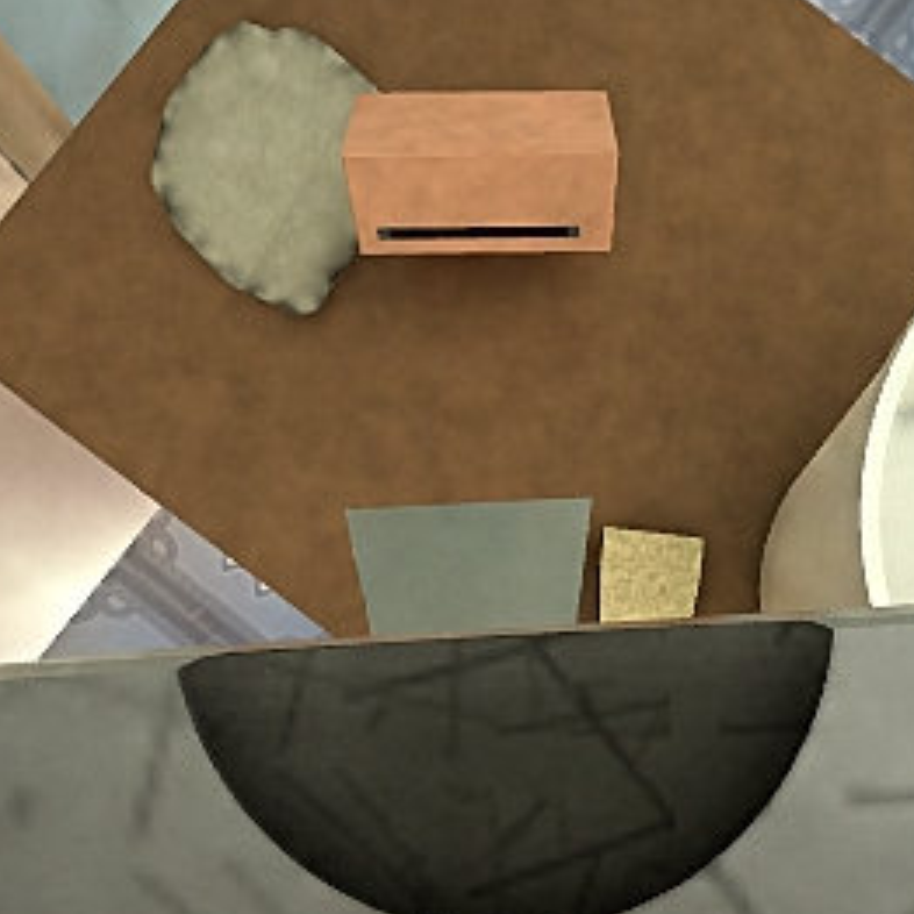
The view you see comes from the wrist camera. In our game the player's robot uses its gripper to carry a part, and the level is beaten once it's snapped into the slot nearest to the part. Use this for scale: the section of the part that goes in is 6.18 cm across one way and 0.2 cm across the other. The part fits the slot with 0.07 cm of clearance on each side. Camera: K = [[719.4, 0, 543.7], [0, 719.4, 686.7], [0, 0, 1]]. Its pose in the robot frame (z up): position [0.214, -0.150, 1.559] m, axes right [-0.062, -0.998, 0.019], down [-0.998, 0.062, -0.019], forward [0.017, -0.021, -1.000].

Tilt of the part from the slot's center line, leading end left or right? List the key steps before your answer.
Leading end at [469, 505]
30 mm back along its center line: [474, 601]
If it were straight, that would be at [466, 596]
The difference has a component of 7.6 px right
At about 4.36 px/mm, that's 7.6 / 4.36 = 1.7 mm
Its rear end leans asin(1.7 / 30) = 3° that way, so its leading end points left
Answer: left
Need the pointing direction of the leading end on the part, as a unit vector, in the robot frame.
[0.88, 0.02, -0.47]
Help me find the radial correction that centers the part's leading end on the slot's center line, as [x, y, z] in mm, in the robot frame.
[0.3, -0.3, 0.5]
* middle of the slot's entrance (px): [479, 233]
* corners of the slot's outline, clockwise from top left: [388, 228], [568, 226], [567, 237], [390, 239]
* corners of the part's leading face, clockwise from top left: [345, 508], [591, 496], [590, 501], [347, 514]
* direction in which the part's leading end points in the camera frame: [-0.09, -0.87, 0.49]
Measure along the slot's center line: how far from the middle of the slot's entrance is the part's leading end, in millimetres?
Unclear at this size: roughly 111 to 142 mm. A closer look would settle it.
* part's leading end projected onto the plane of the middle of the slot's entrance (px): [478, 234]
